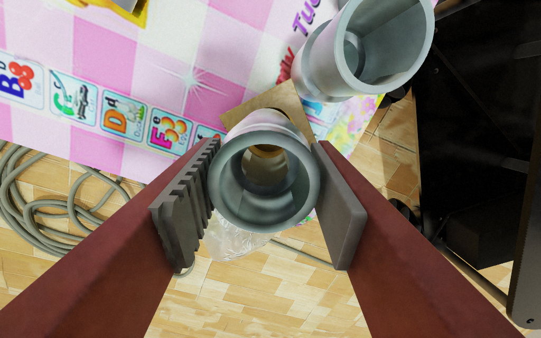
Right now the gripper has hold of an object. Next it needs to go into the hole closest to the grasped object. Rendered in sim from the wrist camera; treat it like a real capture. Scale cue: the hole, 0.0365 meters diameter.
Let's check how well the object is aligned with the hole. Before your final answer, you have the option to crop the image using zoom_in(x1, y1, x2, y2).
zoom_in(190, 70, 310, 190)
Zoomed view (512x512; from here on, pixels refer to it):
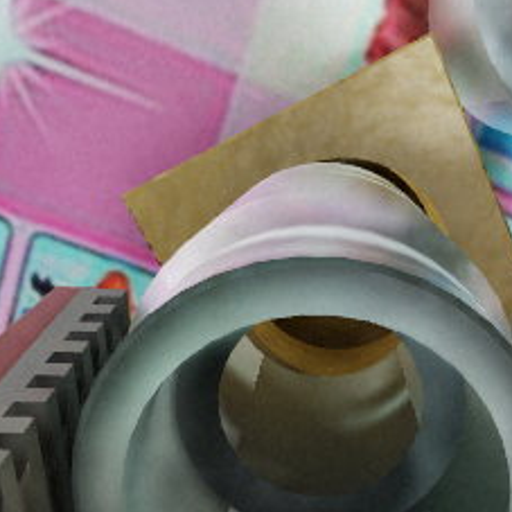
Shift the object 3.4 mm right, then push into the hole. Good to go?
Yes. It's already straight, so go ahead.
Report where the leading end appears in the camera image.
(325, 284)
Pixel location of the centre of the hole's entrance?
(344, 273)
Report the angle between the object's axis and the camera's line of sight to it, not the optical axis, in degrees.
11°
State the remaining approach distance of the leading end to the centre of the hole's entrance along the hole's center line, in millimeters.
Unclear when looking along the axis: probably 5 to 19 mm. A look from the side would settle it.
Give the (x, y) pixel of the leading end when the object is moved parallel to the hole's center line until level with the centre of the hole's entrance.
(323, 271)
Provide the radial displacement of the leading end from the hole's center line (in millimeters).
3.4 mm
